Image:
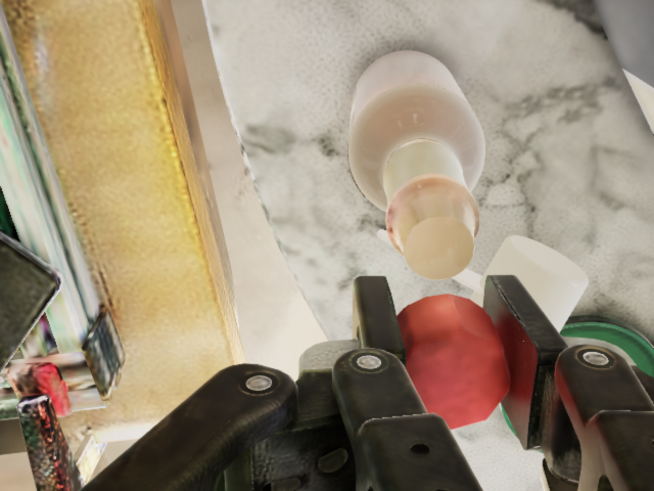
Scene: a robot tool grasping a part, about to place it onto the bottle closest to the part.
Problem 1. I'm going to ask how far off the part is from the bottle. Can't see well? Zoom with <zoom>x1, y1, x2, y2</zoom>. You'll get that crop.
<zoom>260, 130, 550, 420</zoom>
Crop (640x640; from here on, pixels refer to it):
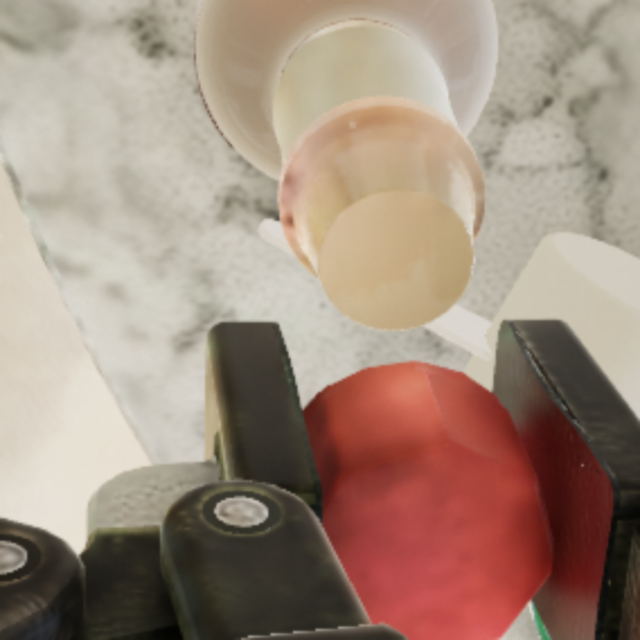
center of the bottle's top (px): (396, 261)
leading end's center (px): (396, 469)
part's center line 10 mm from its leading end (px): (414, 530)
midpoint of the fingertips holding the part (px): (377, 406)
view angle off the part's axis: 36 degrees
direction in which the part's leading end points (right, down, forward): [-0.04, -0.45, 0.89]
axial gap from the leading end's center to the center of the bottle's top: 34.9 mm
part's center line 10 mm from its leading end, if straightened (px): (406, 523)
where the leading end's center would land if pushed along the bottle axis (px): (369, 317)
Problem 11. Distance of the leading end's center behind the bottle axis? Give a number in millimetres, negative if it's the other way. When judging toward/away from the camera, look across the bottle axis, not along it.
6.4
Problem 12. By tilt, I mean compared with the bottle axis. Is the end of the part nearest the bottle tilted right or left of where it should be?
left
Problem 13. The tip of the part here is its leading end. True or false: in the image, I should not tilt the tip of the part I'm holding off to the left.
True
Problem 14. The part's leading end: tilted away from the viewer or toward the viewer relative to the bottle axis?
toward
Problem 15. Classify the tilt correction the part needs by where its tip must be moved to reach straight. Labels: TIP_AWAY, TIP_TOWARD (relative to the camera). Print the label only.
TIP_AWAY
